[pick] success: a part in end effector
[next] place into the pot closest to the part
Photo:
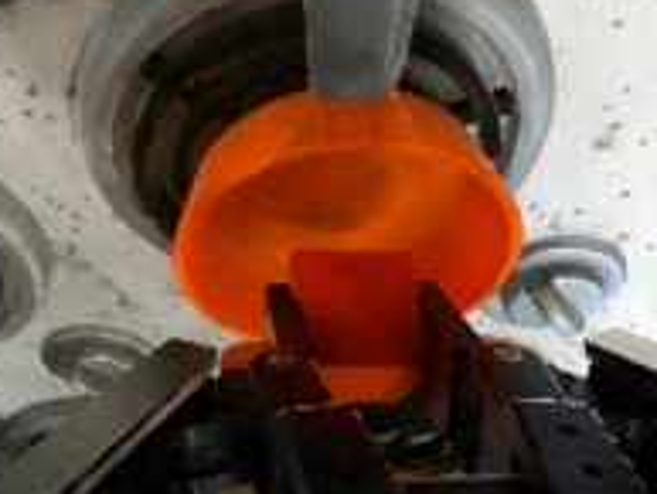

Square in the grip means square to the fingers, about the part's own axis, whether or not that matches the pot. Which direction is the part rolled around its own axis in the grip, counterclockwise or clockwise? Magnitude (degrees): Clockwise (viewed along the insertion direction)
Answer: clockwise, 3.2°
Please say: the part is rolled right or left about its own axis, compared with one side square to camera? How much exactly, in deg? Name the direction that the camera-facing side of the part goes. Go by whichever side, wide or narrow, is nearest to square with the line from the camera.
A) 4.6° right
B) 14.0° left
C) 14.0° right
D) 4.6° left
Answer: C
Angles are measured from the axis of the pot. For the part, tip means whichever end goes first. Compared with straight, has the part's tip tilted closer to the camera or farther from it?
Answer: Closer to the camera.
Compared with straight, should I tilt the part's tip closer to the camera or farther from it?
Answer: Farther from the camera.
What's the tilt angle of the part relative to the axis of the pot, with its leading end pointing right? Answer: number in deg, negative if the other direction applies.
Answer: 0.0
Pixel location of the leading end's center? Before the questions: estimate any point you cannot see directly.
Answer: [341, 275]
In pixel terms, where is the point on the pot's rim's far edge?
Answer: [351, 346]
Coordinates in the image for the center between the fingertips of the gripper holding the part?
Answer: [347, 317]
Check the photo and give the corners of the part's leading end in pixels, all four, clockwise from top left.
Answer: [291, 248], [415, 249], [384, 299], [277, 298]
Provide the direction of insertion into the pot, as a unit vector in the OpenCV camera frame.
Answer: [0.02, -0.77, 0.64]
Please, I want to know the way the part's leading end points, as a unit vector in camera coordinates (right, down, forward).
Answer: [-0.01, -0.87, 0.50]
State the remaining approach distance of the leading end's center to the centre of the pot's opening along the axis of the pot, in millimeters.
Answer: 3 mm
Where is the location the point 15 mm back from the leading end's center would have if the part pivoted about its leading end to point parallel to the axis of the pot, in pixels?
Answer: [347, 325]
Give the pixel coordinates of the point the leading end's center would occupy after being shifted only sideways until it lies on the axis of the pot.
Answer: [344, 275]
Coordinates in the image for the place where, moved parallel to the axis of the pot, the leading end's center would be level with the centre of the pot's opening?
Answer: [340, 266]
